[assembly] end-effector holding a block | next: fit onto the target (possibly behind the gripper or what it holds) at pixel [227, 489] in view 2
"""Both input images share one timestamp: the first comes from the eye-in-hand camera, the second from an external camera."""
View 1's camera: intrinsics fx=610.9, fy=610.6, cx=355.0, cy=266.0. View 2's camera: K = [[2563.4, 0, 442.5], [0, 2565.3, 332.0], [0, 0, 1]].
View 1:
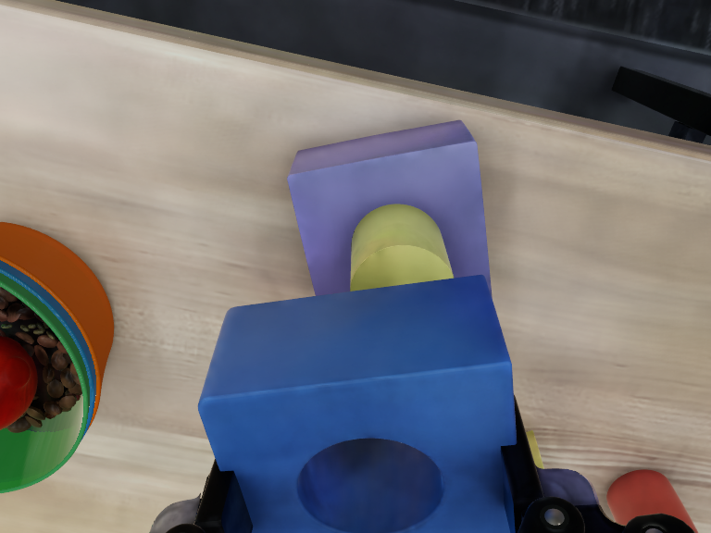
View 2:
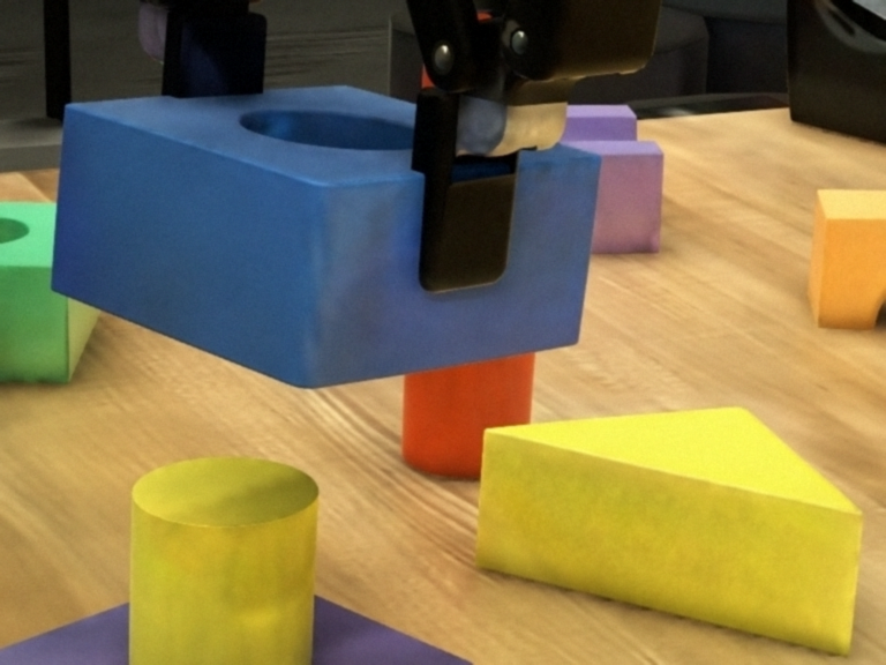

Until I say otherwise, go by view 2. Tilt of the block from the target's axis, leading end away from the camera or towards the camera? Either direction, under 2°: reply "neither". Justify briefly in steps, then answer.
Leading end at [318, 317]
30 mm back along its center line: [332, 169]
If it were straight, that would be at [319, 170]
The difference has a component of 2.0 px away from the camera
At about 1.29 px/mm, that's 2.0 / 1.29 = 1.6 mm
Its tail end leans asin(1.6 / 30) = 3° that way, so its leading end points towards the camera
So: towards
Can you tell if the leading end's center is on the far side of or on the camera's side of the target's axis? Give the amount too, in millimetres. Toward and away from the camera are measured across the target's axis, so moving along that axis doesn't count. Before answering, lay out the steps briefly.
View 2: leading end at [318, 317], target at [227, 489]
View 1: leading end at [370, 390], target at [402, 294]
Let g be the gap along the axis, d the offset away from view 2's camera, and s the offset to the right in view 2
s ≈ 18.1 mm
In view 2 it looks 33.8 mm out along the axis: 0.93 g + 0.37 d - 0.01 s = 33.8
In view 1 it looks -13.4 mm across the axis (right is positive): 0.77 d - 0.64 s = -13.4
Solving: g = 37.5 mm, d = -2.4 mm
So: camera's side, 2.4 mm
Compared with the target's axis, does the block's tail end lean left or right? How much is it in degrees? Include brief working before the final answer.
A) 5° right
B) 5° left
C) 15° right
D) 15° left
Leading end at [318, 317]
30 mm back along its center line: [332, 169]
If it were straight, that would be at [319, 170]
The difference has a component of 13.4 px right
At about 5.14 px/mm, that's 13.4 / 5.14 = 2.6 mm
Its tail end leans asin(2.6 / 30) = 5° that way, so its leading end points left
So: A
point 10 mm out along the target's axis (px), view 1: [404, 308]
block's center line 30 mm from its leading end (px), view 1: [371, 466]
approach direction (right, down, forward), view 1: [0.01, -0.43, 0.90]
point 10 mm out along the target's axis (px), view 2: [227, 443]
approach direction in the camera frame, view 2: [-0.02, 0.95, 0.31]
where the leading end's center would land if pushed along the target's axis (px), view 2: [316, 494]
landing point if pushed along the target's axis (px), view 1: [369, 328]
